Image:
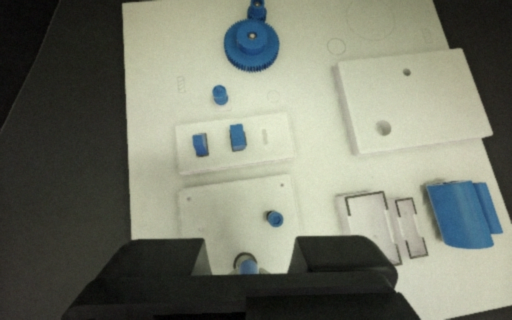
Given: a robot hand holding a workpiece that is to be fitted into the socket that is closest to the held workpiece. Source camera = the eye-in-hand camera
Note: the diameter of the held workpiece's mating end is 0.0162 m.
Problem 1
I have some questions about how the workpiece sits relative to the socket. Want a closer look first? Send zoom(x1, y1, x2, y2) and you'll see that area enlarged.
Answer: zoom(200, 220, 300, 320)
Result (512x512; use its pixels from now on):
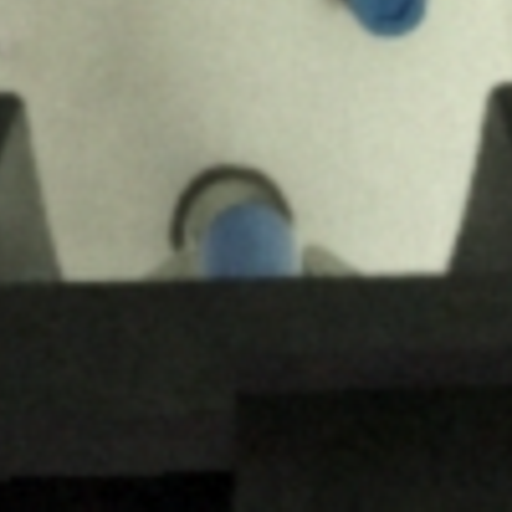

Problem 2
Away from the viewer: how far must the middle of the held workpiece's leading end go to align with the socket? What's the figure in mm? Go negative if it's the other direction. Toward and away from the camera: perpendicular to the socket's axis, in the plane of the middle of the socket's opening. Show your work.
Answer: Leading end at (248, 252), socket at (232, 231)
Gap along the axis ≈ 11.0 mm
Pushed straight in, it lands at (247, 229)
Its miss has a component of 1.2 px toward the viewer
Scale that way ≈ 6.08 px/mm
Offset = 1.2 / 6.08 = 0.2 mm
Final answer: 0.2
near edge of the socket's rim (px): (232, 179)
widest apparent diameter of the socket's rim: 104 px
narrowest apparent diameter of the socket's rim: 95 px
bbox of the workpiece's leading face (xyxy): [200, 200, 296, 304]
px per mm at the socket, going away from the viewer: 6.1
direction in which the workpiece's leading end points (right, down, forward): [-0.04, 0.18, 0.98]
